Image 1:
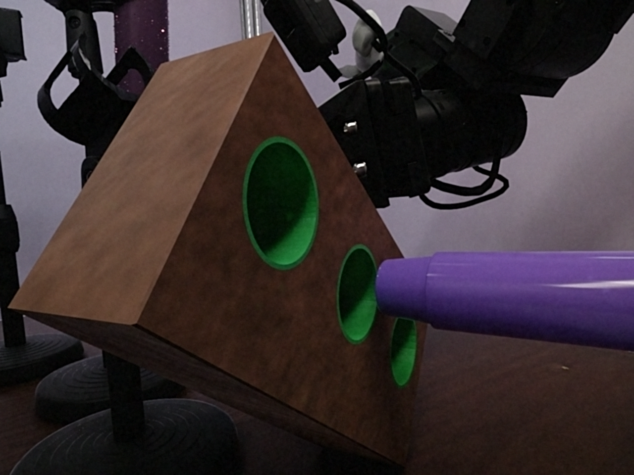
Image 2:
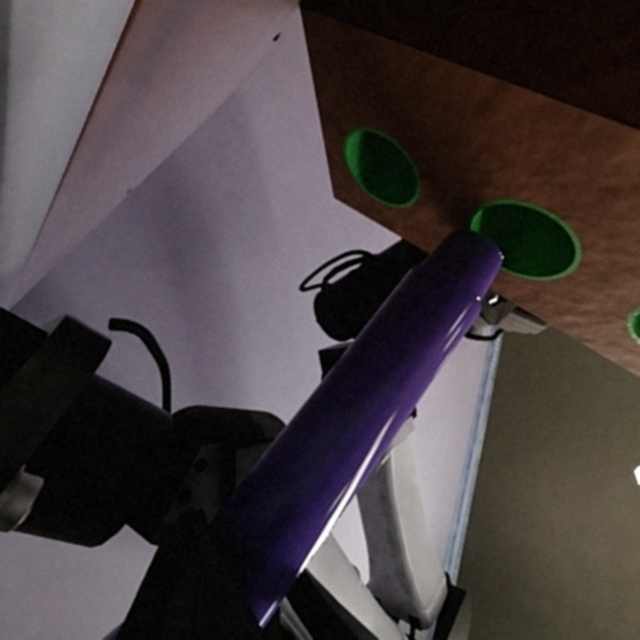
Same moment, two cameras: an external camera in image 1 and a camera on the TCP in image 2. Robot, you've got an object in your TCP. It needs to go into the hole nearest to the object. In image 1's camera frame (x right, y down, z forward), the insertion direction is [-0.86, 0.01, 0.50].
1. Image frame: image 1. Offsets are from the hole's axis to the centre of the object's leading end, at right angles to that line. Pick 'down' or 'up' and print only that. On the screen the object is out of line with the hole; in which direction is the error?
up
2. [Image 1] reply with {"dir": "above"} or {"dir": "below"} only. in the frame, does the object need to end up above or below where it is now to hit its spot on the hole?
{"dir": "below"}
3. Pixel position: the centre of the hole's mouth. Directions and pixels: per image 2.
[518, 243]
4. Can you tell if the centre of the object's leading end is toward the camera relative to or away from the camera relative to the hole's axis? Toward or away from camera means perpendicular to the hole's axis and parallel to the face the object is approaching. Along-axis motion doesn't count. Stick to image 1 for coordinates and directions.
Away
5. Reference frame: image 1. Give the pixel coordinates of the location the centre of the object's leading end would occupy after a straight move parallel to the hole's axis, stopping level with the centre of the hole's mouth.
[374, 286]
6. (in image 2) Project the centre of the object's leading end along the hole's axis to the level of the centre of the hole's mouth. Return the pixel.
[481, 240]
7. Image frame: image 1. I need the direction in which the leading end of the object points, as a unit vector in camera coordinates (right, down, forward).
[-0.85, 0.01, 0.52]
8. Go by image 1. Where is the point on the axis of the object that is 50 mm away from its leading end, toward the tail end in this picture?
[508, 294]
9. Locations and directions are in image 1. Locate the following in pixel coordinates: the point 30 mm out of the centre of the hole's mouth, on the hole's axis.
[432, 298]
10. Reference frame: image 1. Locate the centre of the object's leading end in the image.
[385, 287]
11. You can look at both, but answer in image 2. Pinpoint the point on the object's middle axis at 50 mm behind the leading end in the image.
[404, 344]
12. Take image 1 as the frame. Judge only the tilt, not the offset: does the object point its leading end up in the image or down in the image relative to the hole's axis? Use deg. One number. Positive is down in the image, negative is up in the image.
-0.2
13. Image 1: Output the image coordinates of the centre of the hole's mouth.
[359, 293]
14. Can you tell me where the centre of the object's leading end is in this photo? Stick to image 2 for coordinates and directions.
[474, 249]
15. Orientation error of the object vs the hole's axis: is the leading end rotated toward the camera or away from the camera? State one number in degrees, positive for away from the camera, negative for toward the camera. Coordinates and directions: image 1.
1.3
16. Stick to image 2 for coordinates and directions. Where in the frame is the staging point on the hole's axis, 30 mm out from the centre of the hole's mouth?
[473, 303]
